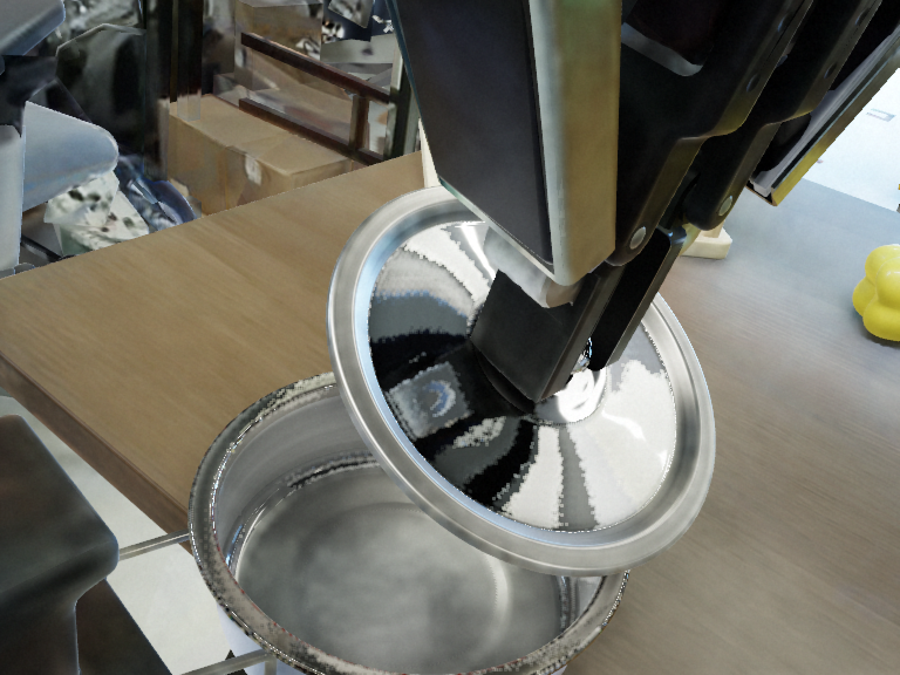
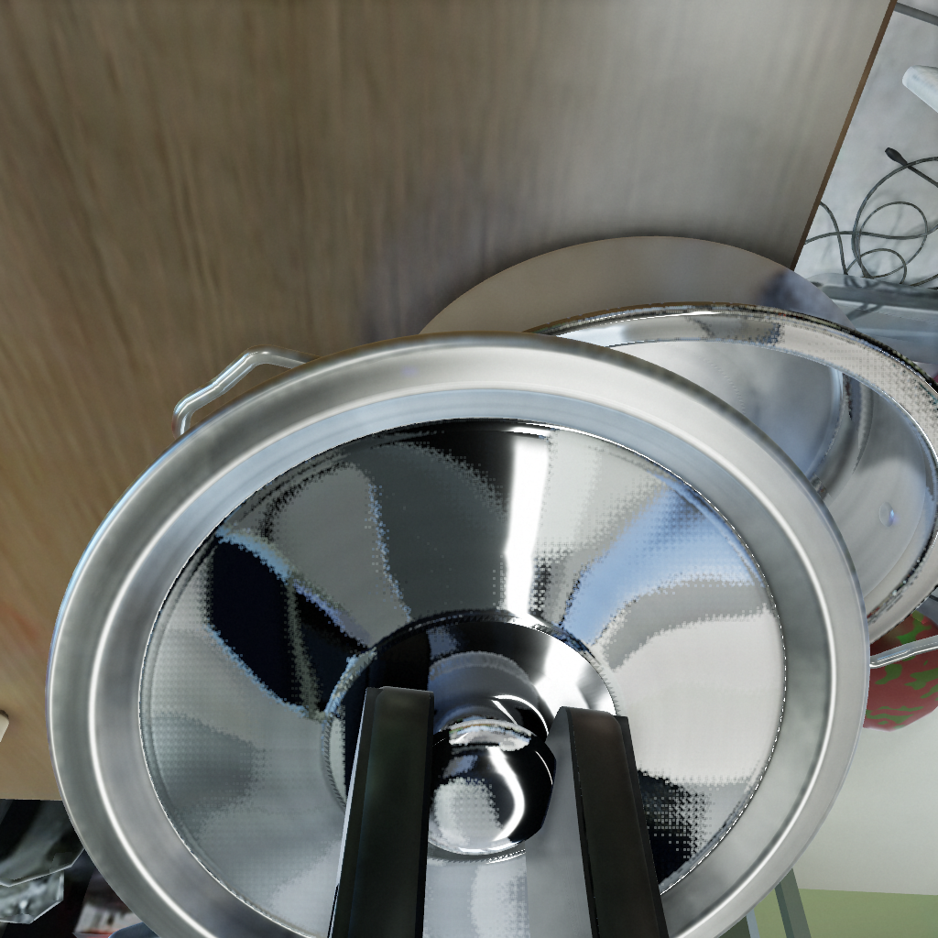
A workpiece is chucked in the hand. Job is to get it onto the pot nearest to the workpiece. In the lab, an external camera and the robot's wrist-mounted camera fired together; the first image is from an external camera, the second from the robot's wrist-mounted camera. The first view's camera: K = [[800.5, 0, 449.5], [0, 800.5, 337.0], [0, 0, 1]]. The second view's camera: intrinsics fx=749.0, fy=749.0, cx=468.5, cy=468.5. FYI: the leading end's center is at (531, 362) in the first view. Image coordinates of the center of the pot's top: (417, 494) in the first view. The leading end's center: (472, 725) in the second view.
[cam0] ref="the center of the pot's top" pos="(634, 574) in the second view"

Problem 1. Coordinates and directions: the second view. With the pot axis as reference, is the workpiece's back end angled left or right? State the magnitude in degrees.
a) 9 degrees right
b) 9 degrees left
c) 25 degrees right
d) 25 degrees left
a
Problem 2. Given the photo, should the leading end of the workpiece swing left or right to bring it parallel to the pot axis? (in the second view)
Right
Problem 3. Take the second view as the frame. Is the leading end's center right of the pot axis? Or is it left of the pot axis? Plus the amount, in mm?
Left, 24.3 mm
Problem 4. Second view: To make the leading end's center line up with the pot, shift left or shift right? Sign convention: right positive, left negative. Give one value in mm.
24.3
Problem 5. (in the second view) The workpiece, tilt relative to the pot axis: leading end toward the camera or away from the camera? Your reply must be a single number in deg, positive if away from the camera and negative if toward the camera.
25
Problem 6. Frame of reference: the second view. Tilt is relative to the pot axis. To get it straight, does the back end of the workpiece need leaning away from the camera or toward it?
Away from the camera
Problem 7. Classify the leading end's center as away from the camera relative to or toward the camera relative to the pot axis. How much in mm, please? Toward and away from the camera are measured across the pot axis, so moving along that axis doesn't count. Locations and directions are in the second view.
Toward, 11.7 mm
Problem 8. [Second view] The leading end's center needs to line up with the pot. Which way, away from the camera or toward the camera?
Away
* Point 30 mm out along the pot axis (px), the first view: (435, 392)
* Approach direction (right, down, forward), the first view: [-0.15, 0.82, 0.55]
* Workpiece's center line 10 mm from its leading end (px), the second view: (480, 783)
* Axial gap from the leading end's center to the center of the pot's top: 29.8 mm
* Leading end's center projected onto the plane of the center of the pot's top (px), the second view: (474, 539)
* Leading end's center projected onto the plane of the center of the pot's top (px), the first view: (506, 458)
